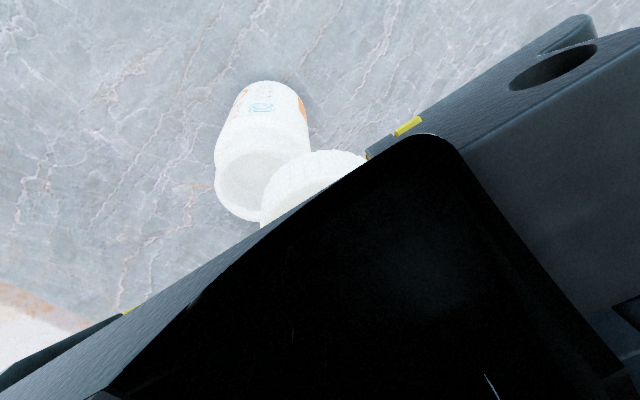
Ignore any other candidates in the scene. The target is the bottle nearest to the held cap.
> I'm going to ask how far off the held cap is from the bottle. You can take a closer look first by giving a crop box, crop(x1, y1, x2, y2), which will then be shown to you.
crop(120, 0, 510, 390)
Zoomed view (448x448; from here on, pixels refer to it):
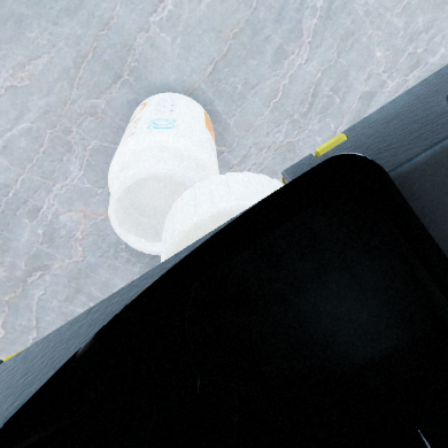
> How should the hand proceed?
Shift the held cap 24 mm left and 8 mm away from the camera. Then guide it straight on.
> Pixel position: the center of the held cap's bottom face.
(236, 237)
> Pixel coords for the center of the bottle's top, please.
(161, 216)
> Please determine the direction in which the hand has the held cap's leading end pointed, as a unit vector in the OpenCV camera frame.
[-0.10, -0.58, 0.81]
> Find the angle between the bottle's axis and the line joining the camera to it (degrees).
34 deg
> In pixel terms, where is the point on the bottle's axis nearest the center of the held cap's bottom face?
(155, 260)
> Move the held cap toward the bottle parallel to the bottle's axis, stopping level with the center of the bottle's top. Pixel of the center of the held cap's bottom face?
(228, 195)
